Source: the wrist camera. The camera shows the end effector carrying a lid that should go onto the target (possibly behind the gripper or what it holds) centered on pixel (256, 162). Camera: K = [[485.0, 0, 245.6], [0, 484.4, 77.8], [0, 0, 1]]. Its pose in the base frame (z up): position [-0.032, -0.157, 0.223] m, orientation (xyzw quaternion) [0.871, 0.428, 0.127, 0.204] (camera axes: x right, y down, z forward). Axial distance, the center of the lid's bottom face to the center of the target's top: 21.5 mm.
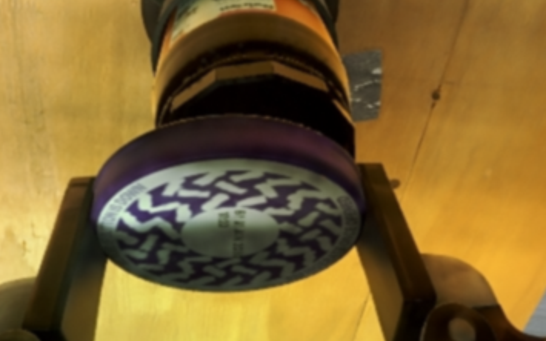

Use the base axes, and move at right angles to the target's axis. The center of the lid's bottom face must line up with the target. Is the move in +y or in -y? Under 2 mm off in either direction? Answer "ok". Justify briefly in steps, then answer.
Move right ≈ 8.1 mm, along [0.56, 0.83, 0.00]
Move away from the camera ≈ 4.7 mm, along [0.83, -0.56, 0.00]
y: 8.1 × 0.83 + 4.7 × -0.56 = 4.1 mm
=> +y

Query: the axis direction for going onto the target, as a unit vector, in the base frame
[0.00, 0.00, -1.00]

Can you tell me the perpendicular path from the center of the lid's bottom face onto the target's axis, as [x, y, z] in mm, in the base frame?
[8.5, 4.1, 0.0]

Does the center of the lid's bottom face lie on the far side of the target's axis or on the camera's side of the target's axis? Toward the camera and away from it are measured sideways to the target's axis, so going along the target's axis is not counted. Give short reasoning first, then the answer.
Leading end at [229, 202], target at [256, 162]
Gap along the axis ≈ 21.5 mm
Pushed straight on, it lands at [228, 151]
Its miss has a component of 12.9 px towards the camera
Scale that way ≈ 2.73 px/mm
Offset = 12.9 / 2.73 = 4.7 mm
=> Camera's side

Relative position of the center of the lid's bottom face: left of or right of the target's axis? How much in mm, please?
Left, 8.1 mm

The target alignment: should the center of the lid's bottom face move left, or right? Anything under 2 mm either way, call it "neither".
Right

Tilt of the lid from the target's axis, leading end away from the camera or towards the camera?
Towards

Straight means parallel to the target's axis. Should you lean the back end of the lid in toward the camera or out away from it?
toward
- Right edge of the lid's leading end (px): [361, 194]
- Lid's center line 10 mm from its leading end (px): [230, 238]
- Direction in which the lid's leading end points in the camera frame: [-0.04, -0.69, 0.72]
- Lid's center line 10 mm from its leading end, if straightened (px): [230, 231]
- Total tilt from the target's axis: 16°
